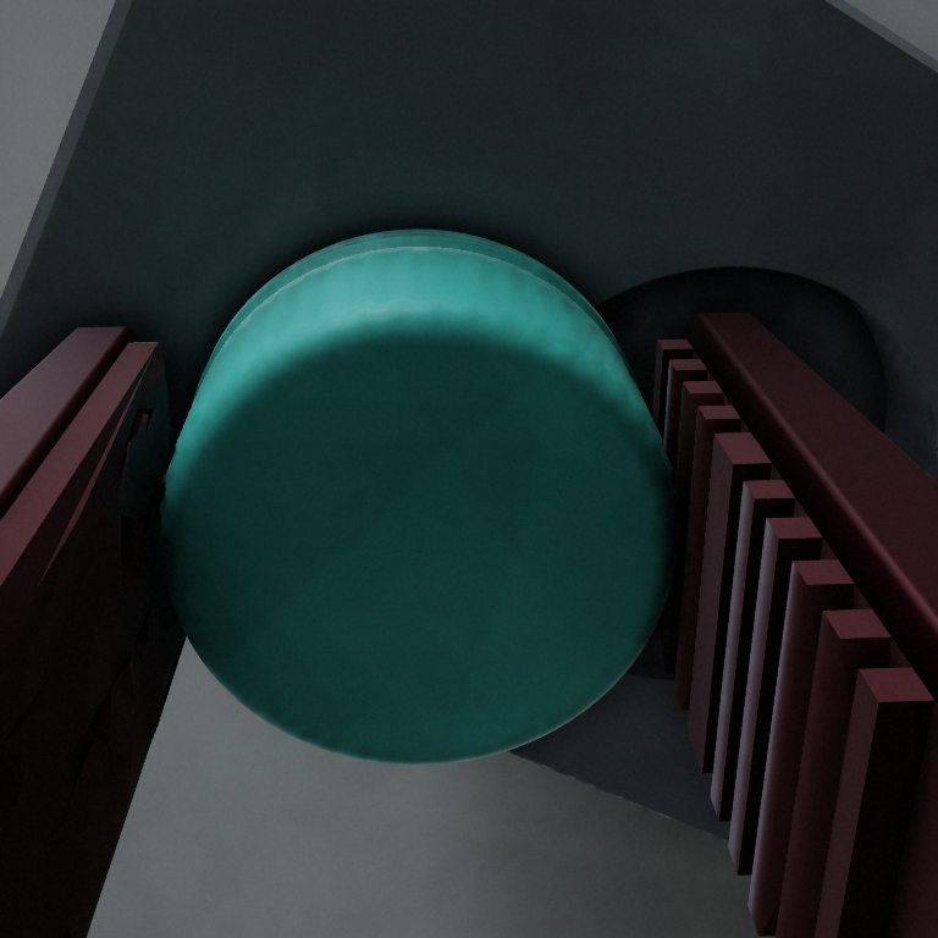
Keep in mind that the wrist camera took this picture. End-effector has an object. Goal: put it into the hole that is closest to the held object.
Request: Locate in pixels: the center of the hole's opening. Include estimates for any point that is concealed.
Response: (708, 491)
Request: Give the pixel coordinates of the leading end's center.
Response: (419, 451)
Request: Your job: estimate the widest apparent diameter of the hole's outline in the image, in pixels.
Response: 467 px
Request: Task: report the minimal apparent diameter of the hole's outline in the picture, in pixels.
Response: 400 px
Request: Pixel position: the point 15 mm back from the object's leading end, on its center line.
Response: (422, 547)
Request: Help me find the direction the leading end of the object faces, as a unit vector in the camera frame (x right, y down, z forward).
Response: [-0.05, -0.41, 0.91]
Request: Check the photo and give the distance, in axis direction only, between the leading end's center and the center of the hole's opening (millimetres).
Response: 0.8 mm
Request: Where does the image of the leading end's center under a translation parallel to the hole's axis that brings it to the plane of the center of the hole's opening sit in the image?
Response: (419, 447)
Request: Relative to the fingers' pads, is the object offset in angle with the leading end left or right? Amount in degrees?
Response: Left, 1°
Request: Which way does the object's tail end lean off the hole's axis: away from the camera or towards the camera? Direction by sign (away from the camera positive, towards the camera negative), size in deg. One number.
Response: -1
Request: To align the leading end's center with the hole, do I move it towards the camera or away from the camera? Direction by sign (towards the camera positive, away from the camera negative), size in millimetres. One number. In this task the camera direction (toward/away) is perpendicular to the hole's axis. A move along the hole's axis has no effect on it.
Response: -10.2
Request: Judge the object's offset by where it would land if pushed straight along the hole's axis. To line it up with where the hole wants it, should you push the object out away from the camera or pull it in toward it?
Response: Push out
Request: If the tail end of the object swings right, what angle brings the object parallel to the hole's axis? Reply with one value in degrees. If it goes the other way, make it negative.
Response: -1
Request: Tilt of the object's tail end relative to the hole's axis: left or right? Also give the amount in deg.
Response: Right, 1°
